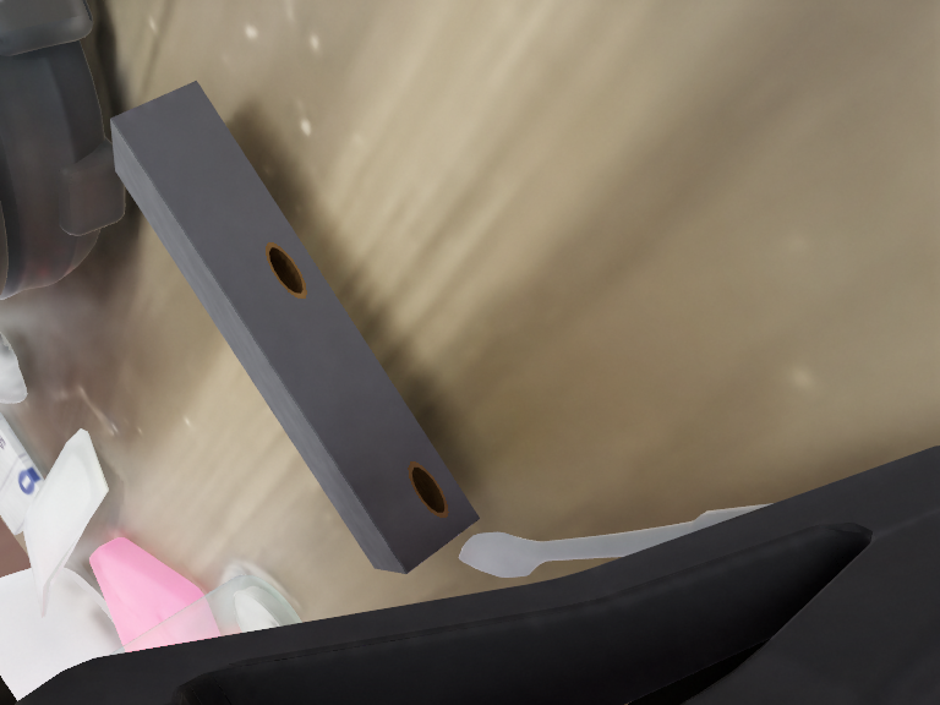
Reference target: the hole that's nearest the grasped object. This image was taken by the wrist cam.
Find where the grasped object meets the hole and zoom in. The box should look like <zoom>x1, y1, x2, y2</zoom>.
<zoom>310, 420, 580, 690</zoom>
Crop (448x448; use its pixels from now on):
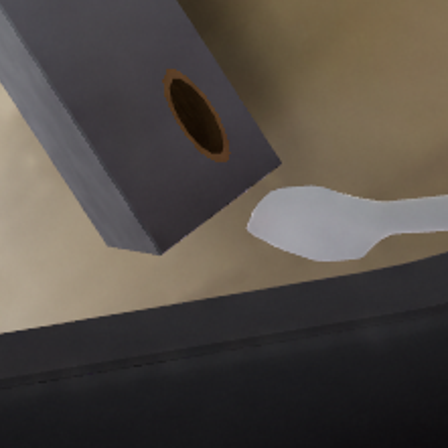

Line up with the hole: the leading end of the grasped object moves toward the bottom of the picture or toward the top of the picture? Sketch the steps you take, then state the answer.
Leading end at [248, 229], hole at [196, 116]
Gap along the axis ≈ 22.9 mm
Pushed straight in, it lands at [177, 222]
Its miss has a component of 105.9 px toward the bottom of the picture
Scale that way ≈ 9.64 px/mm
Offset = 105.9 / 9.64 = 11.0 mm
=> Up

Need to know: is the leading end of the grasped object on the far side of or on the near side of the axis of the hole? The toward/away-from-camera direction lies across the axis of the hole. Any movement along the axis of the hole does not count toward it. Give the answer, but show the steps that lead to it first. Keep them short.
Leading end at [248, 229], hole at [196, 116]
Gap along the axis ≈ 22.9 mm
Pushed straight in, it lands at [177, 222]
Its miss has a component of 20.3 px to the near side
Scale that way ≈ 9.1 px/mm
Offset = 20.3 / 9.1 = 2.2 mm
=> Near side

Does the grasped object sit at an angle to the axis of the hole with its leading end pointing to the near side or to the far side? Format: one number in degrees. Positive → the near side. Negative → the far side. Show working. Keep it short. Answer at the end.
If it were straight, the grasped object would be seen about 19° from end-on
It's seen about 32° from end-on
Its tail end leans 32 - 19 = 13° to the far side, so its leading end points to the near side
=> +13

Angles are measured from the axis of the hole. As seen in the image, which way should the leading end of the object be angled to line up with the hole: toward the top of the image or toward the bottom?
top

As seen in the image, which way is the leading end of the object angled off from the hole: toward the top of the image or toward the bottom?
bottom

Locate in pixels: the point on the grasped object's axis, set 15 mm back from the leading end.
[344, 220]

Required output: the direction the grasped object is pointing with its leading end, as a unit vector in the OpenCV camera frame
[-0.53, 0.24, 0.81]

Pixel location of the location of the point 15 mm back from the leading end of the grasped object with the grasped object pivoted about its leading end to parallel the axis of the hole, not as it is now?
[308, 235]
